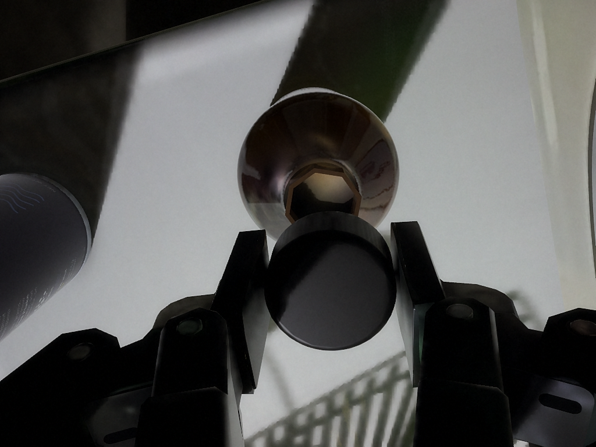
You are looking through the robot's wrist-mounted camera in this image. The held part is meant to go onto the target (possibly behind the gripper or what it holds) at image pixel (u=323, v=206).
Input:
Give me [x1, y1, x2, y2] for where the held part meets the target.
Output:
[210, 160, 470, 420]
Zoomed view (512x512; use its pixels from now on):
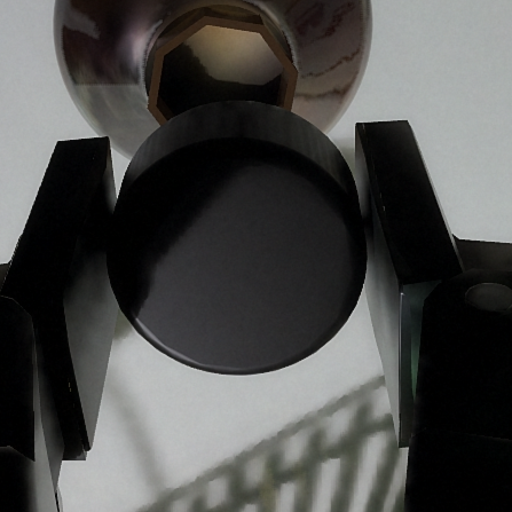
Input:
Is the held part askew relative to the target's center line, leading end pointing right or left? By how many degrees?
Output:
right, 4 deg
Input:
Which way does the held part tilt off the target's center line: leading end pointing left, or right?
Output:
right
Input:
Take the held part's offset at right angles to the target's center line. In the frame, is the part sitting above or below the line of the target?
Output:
Below
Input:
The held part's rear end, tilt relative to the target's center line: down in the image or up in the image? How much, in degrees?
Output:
down, 3 deg
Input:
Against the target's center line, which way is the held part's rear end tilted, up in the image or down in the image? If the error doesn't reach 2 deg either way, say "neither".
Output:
down
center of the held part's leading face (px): [237, 214]
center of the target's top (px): [222, 90]
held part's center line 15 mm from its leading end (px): [235, 265]
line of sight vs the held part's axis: 23 deg
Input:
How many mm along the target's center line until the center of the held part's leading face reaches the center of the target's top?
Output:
Unclear when looking along the axis: probably 29 to 47 mm. A look from the side would settle it.
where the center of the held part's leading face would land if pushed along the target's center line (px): [225, 129]
